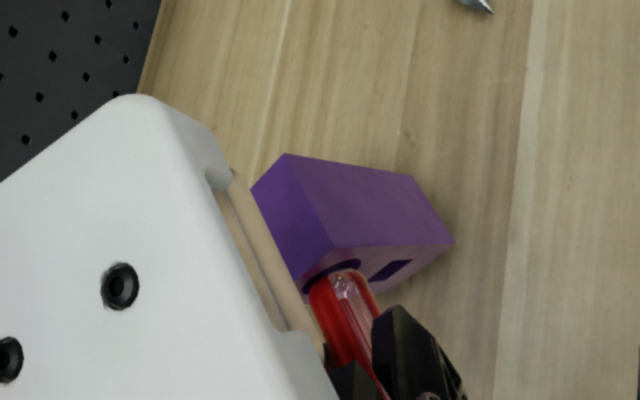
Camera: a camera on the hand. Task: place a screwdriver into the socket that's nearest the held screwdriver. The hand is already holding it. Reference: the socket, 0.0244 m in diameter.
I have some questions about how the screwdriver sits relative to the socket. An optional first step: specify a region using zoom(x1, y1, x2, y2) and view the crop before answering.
zoom(280, 210, 450, 380)
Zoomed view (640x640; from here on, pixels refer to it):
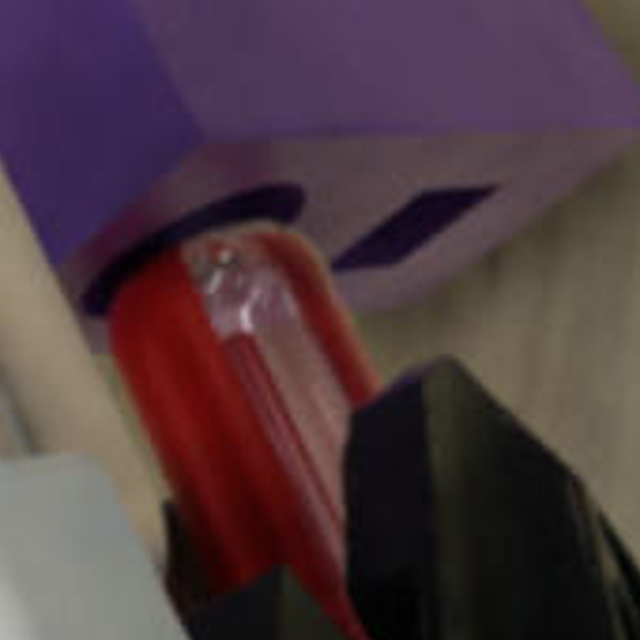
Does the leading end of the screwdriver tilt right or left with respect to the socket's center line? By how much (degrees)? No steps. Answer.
right, 3 degrees
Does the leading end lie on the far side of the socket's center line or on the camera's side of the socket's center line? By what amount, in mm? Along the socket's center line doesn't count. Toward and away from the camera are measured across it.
0.0 mm
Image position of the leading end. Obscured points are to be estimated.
(194, 256)
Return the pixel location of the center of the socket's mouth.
(194, 252)
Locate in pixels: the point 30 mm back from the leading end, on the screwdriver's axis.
(329, 549)
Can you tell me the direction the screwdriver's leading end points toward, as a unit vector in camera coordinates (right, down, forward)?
[-0.39, -0.81, 0.43]
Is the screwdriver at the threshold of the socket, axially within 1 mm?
yes
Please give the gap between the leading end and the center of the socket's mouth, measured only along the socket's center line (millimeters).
0.4 mm
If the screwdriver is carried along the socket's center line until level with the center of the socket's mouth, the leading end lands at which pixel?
(192, 253)
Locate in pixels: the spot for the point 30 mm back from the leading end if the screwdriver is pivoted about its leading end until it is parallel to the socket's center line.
(343, 543)
